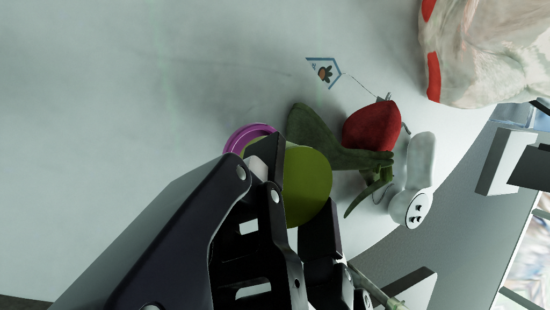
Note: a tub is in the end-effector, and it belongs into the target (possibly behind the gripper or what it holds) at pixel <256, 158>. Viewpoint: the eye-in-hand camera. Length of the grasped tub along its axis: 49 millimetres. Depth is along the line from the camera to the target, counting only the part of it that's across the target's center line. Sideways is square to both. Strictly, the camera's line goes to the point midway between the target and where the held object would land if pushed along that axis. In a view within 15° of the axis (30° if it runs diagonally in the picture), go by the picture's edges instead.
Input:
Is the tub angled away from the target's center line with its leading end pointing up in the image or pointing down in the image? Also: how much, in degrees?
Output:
Up, 4°

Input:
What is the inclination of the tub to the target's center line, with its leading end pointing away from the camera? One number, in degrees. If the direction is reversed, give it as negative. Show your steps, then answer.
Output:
Leading end at [262, 161]
30 mm back along its center line: [282, 177]
If it were straight, that would be at [288, 177]
The difference has a component of 5.2 px towards the camera
At about 1.23 px/mm, that's 5.2 / 1.23 = 4.2 mm
Its tail end leans asin(4.2 / 30) = 8° that way, so its leading end points away from the camera
So: 8

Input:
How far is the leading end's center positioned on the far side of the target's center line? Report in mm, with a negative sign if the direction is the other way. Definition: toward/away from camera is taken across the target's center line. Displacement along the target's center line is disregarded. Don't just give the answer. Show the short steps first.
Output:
Leading end at [262, 161], target at [256, 158]
Gap along the axis ≈ 12.3 mm
Pushed straight in, it lands at [254, 155]
Its miss has a component of 3.4 px towards the camera
Scale that way ≈ 1.13 px/mm
Offset = 3.4 / 1.13 = 3.0 mm
So: -3.0

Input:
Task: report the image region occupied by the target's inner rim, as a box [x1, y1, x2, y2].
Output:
[230, 129, 280, 184]

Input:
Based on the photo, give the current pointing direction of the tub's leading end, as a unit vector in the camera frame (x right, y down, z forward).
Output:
[-0.41, -0.30, 0.86]

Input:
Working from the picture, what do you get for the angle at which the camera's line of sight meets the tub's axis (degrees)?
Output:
30°

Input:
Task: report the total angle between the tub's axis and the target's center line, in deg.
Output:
9°
